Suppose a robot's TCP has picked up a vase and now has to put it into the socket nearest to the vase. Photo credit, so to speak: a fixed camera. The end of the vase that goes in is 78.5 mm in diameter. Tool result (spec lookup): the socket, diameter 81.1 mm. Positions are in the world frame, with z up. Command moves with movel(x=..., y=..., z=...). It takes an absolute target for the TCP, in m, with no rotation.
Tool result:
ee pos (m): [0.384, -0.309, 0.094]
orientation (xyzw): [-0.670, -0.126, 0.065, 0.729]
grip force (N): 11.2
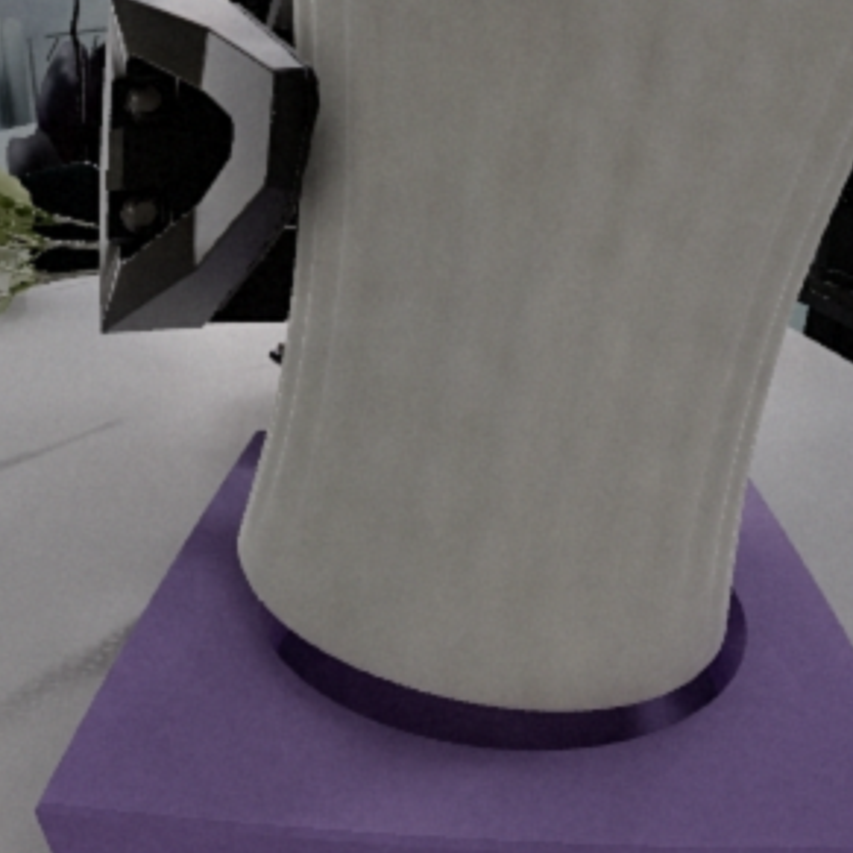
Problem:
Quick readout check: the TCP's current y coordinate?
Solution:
-0.309 m
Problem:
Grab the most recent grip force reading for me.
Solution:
11.2 N
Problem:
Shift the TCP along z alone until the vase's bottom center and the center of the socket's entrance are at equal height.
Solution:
movel(x=0.384, y=-0.309, z=0.089)
